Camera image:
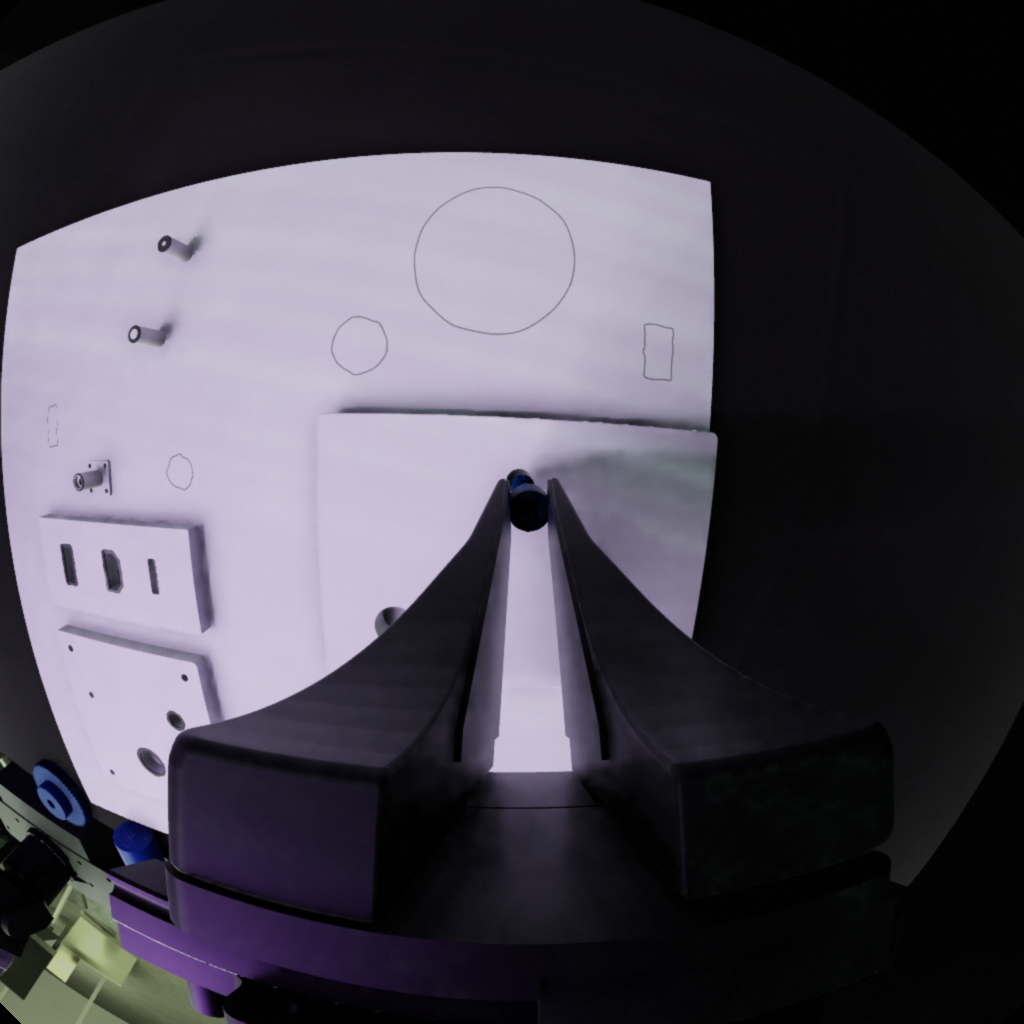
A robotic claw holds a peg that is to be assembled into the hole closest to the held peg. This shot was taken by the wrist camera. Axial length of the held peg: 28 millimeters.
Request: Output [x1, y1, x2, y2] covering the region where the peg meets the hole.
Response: [460, 440, 560, 540]
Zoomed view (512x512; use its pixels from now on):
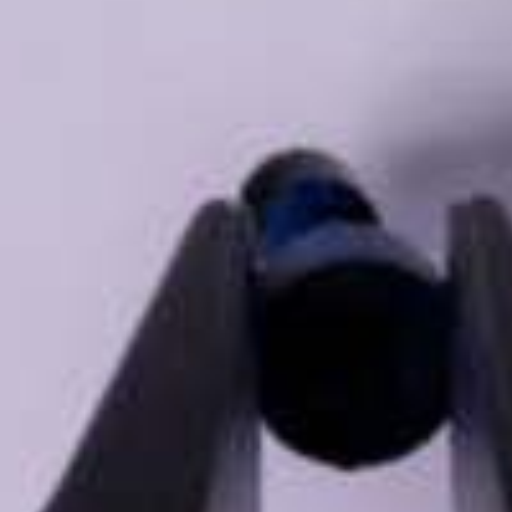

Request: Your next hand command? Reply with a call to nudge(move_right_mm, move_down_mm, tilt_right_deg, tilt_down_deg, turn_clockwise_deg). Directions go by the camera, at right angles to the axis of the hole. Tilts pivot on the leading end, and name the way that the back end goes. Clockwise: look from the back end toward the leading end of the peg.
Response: nudge(-0.7, -0.1, -2, -8, 0)

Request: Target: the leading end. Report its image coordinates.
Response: (319, 233)

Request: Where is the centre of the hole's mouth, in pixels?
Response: (303, 212)

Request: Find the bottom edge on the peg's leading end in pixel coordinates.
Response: (318, 291)

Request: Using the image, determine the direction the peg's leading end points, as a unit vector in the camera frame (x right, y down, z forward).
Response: [-0.05, -0.31, 0.95]

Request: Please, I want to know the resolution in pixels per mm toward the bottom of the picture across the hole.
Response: 14.3

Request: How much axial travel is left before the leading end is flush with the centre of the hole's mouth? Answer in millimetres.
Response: Hard to tell from nearly end-on: probably 5 to 24 mm. A side view would settle it.

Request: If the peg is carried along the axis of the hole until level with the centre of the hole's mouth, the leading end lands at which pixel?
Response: (312, 214)

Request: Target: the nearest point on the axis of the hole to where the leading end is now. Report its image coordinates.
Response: (309, 231)

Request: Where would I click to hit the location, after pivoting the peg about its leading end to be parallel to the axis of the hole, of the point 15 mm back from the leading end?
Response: (331, 266)
